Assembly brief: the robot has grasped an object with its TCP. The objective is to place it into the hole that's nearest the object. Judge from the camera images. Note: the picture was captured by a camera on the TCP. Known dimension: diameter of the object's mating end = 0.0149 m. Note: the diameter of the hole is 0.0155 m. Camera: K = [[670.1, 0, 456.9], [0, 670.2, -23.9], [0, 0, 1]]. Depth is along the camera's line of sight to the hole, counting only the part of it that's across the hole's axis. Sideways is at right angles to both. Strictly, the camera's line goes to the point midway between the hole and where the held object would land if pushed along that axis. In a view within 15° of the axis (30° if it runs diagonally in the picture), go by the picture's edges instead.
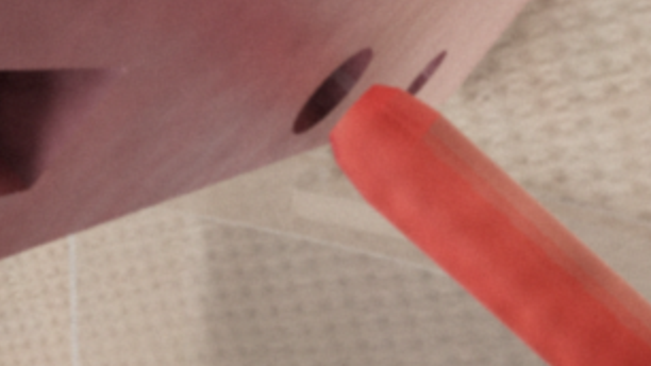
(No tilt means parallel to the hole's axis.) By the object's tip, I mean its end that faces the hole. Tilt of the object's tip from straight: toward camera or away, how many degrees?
Toward, 7°
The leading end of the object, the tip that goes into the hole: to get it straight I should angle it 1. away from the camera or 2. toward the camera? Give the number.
1
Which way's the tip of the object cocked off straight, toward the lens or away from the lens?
Toward
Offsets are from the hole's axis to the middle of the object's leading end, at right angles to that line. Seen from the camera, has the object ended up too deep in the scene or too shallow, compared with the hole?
Too shallow
